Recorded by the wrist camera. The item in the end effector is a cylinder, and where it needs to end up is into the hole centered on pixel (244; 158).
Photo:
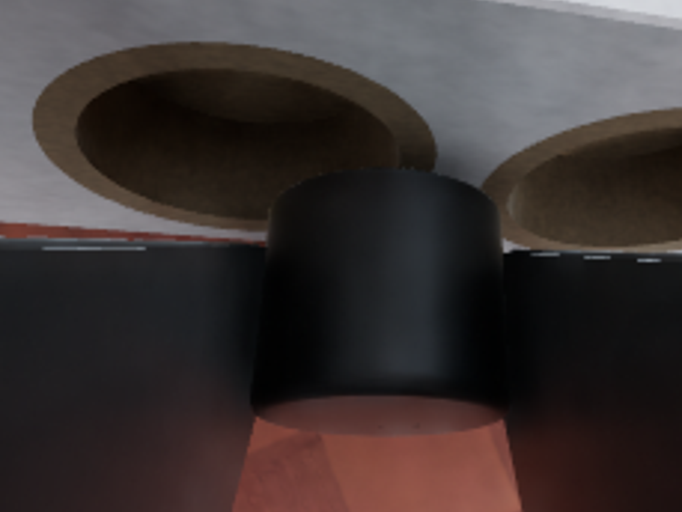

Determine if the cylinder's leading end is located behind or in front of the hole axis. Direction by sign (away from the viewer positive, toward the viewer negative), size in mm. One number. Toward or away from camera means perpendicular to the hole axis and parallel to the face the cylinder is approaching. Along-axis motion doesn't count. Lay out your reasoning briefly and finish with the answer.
Leading end at (385, 218), hole at (244, 158)
Gap along the axis ≈ 1.8 mm
Pushed straight in, it lands at (385, 206)
Its miss has a component of 41.5 px away from the viewer
Scale that way ≈ 3.68 px/mm
Offset = 41.5 / 3.68 = 11.3 mm
Answer: 11.3
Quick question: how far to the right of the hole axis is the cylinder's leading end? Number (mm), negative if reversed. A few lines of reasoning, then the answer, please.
Leading end at (385, 218), hole at (244, 158)
Gap along the axis ≈ 1.8 mm
Pushed straight in, it lands at (385, 206)
Its miss has a component of 143.2 px to the right
Scale that way ≈ 8.51 px/mm
Offset = 143.2 / 8.51 = 16.8 mm
Answer: 16.8
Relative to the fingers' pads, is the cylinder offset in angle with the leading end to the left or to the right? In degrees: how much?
0°
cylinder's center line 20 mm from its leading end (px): (381, 381)
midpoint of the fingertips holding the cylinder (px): (375, 278)
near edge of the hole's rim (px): (231, 69)
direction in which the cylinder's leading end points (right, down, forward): [0.00, -0.88, 0.47]
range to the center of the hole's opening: 8.7 cm
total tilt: 1°
